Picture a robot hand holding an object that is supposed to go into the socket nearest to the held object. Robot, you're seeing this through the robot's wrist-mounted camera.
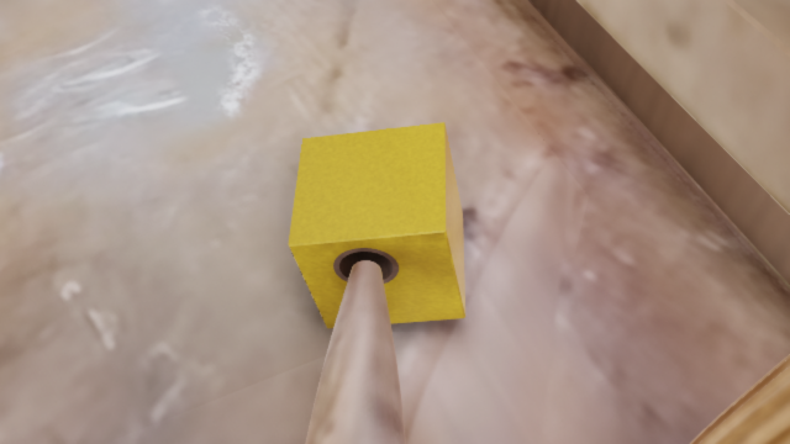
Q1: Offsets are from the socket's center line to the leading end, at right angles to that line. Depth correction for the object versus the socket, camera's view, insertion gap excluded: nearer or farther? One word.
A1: farther
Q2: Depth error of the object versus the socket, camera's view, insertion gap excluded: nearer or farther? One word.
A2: nearer
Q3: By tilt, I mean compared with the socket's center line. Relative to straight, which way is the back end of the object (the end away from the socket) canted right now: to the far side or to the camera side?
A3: Camera side
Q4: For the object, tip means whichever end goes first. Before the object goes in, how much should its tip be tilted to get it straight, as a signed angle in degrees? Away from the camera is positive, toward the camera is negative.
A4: -8.5°
